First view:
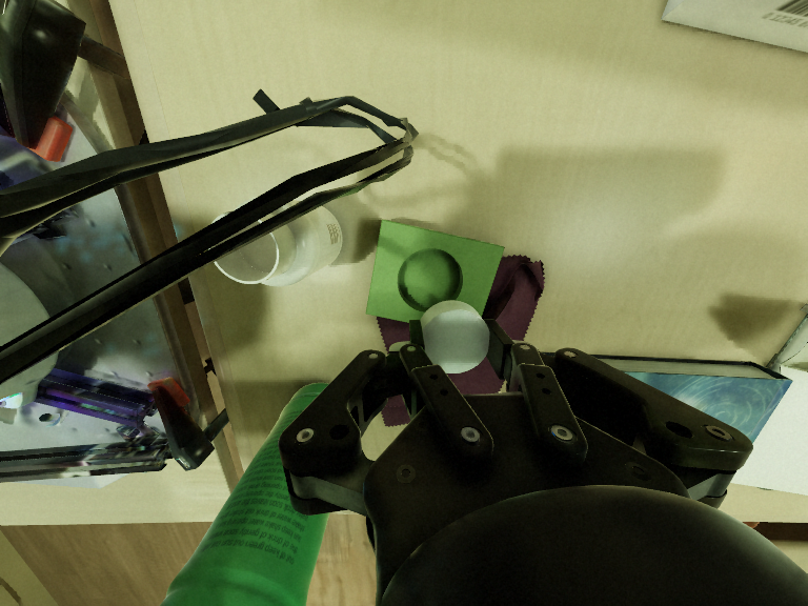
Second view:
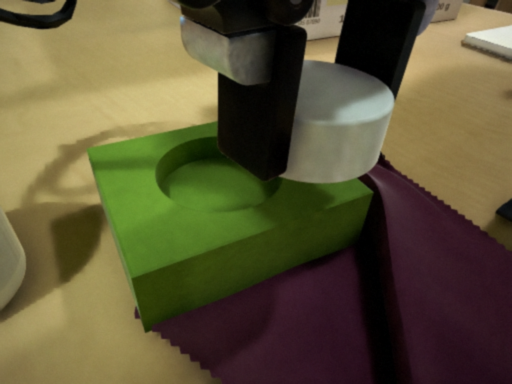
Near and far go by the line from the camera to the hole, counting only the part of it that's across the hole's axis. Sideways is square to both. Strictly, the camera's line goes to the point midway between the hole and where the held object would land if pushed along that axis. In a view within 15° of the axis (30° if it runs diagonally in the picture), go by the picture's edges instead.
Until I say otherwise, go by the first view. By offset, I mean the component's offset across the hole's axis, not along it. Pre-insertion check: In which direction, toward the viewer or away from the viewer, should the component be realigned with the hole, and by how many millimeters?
Toward the viewer, 31.7 mm

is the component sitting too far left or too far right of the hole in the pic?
too far right
